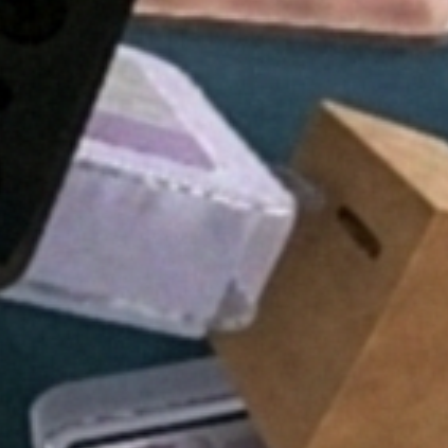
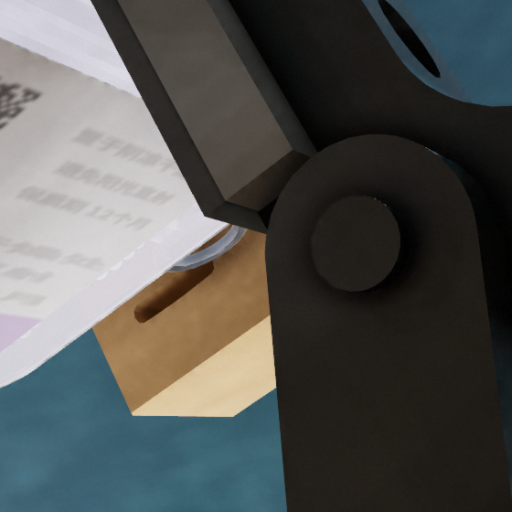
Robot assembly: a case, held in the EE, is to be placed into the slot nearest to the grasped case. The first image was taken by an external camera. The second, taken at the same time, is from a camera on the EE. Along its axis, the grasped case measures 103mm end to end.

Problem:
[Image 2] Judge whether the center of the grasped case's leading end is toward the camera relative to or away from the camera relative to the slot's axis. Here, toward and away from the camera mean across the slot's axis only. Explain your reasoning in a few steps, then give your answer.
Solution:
Image 2: leading end at [226, 246], slot at [173, 290]
Image 1: leading end at [320, 194], slot at [358, 231]
Let g be the gap along the axis, d the offset away from image 2's camera, and s the offset downward in image 2
s ≈ -6.7 mm
In image 2 it looks -5.6 mm out along the axis: 0.54 g + 0.84 d + 0.03 s = -5.6
In image 1 it looks 6.8 mm out along the axis: 0.82 g - 0.26 d - 0.51 s = 6.8
Solving: g = 1.7 mm, d = -7.5 mm
So: Toward
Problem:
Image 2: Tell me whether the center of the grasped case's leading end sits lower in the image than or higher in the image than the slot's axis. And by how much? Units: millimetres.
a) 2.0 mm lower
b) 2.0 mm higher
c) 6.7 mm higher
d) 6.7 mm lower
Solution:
c
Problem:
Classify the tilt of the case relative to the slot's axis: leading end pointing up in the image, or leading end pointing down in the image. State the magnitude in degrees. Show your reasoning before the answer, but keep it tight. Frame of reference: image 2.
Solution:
Leading end at [226, 246]
30 mm back along its center line: [81, 206]
If it were straight, that would be at [82, 211]
The difference has a component of 4.4 px up in the image
At about 9.63 px/mm, that's 4.4 / 9.63 = 0.5 mm
Its rear end leans asin(0.5 / 30) = 1° that way, so its leading end points down in the image
So: 1 degree down
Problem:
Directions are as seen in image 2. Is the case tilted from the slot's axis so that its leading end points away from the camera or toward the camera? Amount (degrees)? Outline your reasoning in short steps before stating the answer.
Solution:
Leading end at [226, 246]
30 mm back along its center line: [81, 206]
If it were straight, that would be at [82, 211]
The difference has a component of 1.5 px away from the camera
At about 7.66 px/mm, that's 1.5 / 7.66 = 0.2 mm
Its rear end leans asin(0.2 / 30) = 0° that way
So: 0 degrees
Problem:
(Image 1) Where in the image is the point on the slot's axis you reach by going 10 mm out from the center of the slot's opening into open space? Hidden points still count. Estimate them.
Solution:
[299, 215]
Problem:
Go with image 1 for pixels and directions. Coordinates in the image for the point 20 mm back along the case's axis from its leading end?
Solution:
[201, 161]
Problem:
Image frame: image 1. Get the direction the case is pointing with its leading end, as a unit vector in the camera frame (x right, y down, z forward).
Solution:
[0.94, 0.25, 0.22]
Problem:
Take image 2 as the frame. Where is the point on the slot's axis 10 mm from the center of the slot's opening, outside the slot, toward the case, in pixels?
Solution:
[129, 282]
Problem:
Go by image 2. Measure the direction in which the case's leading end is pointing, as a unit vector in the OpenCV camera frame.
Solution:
[0.51, 0.17, 0.84]
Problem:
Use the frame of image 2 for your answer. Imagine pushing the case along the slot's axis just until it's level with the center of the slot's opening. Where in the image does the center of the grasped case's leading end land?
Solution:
[233, 248]
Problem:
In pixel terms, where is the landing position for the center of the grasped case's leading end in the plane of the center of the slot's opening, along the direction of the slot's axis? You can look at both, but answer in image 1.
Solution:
[330, 197]
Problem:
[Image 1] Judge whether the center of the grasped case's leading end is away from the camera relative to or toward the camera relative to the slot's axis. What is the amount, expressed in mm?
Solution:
9.5 mm away
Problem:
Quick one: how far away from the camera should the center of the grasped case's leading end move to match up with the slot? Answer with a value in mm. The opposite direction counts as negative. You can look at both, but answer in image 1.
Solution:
-9.5
